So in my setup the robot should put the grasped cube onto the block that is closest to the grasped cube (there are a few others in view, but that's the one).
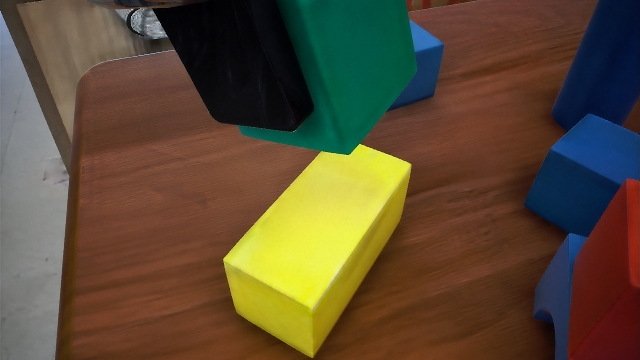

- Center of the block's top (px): (326, 206)
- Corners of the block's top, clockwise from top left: (336, 134), (413, 163), (312, 310), (220, 258)
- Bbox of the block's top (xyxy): [220, 134, 413, 310]
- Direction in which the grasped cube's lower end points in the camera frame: [0.29, 0.73, 0.62]
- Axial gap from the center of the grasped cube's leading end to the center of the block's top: 40.0 mm
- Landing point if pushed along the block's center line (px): (328, 223)
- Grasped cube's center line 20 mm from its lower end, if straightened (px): (330, 14)
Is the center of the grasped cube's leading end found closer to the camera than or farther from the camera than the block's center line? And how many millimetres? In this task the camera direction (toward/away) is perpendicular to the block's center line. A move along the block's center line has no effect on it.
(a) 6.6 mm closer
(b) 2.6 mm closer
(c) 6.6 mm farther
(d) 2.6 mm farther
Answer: a
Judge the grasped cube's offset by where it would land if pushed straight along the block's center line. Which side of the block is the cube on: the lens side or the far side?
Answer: the lens side
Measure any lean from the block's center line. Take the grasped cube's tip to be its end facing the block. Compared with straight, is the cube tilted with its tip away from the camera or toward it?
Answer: It's tilted with its tip toward the camera.
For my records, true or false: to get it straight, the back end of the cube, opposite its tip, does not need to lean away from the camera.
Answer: True
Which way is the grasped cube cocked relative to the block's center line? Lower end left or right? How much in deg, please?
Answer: Right, 17°
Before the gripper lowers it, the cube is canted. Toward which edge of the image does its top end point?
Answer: Left
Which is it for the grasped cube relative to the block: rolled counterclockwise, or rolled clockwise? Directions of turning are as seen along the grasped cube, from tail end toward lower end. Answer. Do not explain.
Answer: Clockwise
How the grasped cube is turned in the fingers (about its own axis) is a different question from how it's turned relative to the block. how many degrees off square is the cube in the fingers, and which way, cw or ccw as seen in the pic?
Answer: 2° cw
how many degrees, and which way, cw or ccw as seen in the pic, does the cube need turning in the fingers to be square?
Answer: 2° ccw
